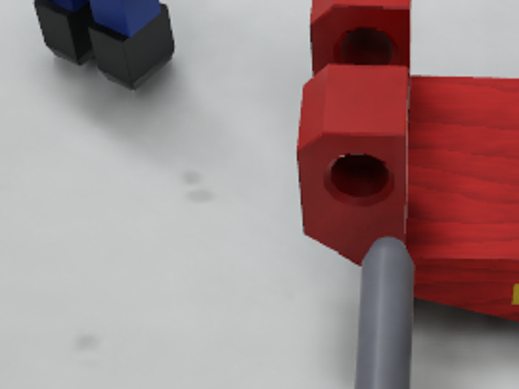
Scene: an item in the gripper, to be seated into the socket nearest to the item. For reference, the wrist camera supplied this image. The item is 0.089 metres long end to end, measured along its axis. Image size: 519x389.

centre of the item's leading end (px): (388, 246)
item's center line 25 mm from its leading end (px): (382, 382)
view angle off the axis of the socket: 39°
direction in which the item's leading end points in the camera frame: [0.02, -0.86, 0.51]
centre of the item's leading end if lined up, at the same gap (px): (357, 210)
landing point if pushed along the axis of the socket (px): (394, 90)
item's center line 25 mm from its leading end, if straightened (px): (384, 379)
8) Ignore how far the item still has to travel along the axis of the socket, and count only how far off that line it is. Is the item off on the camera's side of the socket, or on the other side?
the other side
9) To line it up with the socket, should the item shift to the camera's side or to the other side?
the camera's side
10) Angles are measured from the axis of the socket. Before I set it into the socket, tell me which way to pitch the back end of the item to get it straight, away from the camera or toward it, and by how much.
Toward the camera by 2°
